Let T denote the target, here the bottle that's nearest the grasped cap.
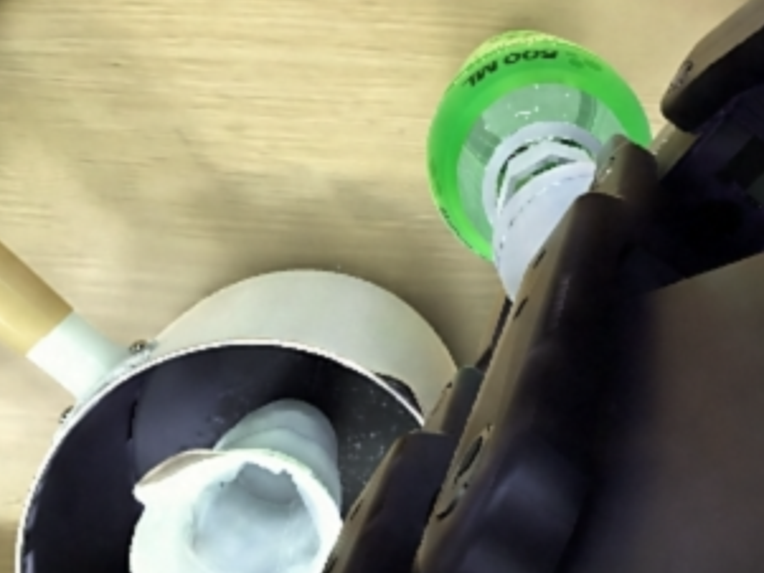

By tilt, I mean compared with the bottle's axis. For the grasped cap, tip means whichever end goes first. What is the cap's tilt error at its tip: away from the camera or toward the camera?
The tip is off by 25° toward the camera.
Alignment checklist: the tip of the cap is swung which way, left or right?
left
